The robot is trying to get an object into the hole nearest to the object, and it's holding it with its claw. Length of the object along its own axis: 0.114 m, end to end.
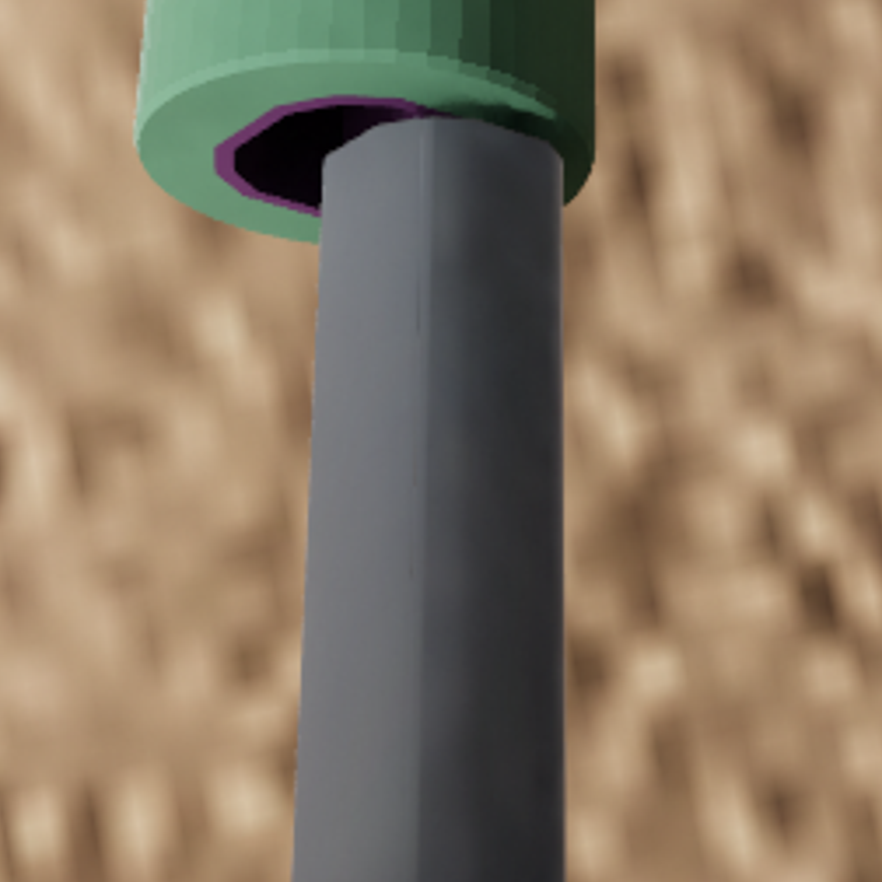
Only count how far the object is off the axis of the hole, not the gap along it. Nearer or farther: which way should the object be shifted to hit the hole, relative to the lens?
Farther
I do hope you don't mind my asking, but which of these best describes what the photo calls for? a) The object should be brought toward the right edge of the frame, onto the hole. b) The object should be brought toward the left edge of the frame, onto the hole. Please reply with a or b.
b
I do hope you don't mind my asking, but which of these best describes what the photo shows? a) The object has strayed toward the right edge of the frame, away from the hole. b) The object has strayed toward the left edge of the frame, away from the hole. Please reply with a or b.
a
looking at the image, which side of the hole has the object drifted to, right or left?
right
